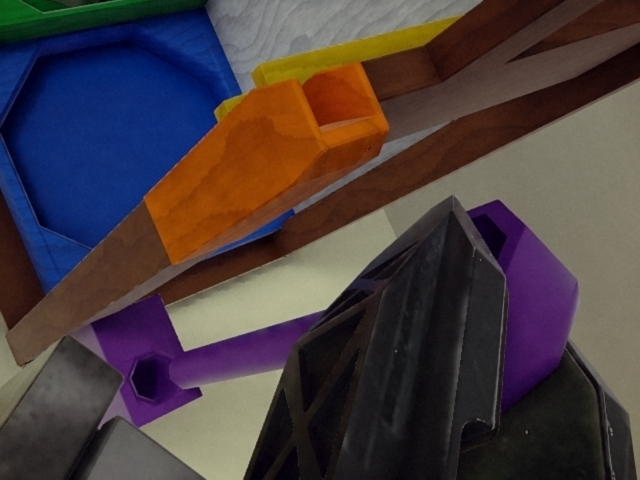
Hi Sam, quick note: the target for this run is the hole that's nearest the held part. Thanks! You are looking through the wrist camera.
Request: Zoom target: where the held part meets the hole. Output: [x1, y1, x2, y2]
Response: [100, 280, 270, 450]
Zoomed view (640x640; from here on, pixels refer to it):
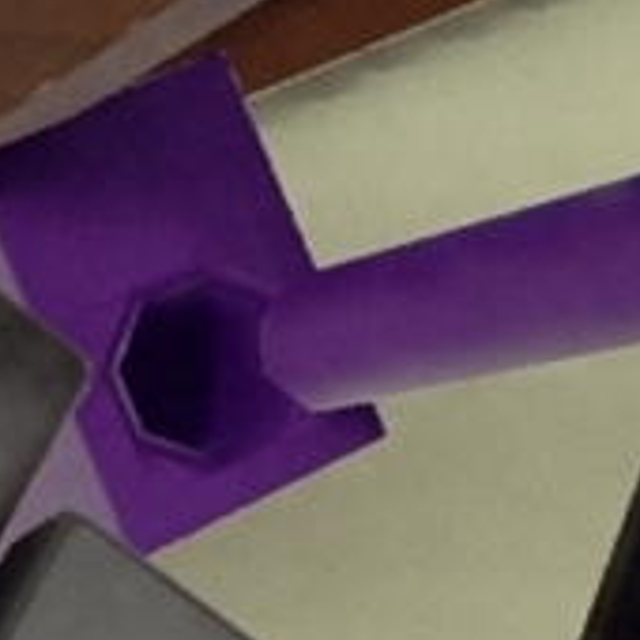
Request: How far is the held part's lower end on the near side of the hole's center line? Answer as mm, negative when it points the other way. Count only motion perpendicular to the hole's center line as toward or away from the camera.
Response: -4.6
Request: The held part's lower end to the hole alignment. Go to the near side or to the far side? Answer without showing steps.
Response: Near side
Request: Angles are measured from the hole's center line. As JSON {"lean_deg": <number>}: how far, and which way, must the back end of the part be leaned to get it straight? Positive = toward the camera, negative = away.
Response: {"lean_deg": 5}
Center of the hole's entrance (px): [209, 365]
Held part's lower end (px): [307, 344]
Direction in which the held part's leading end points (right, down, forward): [-0.56, 0.24, 0.79]
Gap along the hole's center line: 7.3 mm
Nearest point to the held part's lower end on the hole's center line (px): [242, 355]
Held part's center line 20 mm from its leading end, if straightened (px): [414, 313]
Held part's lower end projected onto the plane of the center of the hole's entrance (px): [272, 354]
